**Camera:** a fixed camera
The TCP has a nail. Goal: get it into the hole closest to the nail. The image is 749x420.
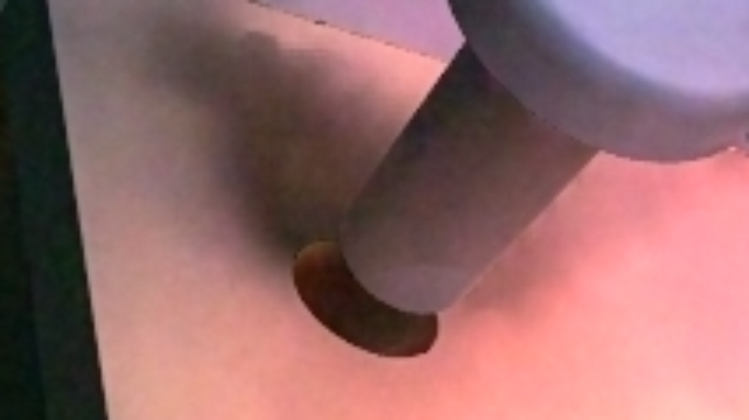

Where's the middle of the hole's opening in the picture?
(366, 298)
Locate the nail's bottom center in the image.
(406, 251)
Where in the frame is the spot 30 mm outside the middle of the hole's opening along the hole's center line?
(509, 76)
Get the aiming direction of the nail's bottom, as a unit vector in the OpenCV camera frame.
[-0.50, 0.42, 0.76]
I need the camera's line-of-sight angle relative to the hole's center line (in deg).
55
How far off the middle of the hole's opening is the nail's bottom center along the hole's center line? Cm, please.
0.7 cm
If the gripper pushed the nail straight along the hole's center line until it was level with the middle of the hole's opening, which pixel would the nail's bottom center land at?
(373, 302)
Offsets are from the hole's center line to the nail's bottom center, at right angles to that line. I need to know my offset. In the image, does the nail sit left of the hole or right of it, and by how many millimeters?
Right of it, 1 mm
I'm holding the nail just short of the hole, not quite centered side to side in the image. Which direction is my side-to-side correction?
Leftward.
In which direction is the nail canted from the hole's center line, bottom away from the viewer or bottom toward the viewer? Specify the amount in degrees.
17° away
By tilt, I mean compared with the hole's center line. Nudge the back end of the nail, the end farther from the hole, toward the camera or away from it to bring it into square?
Away from it
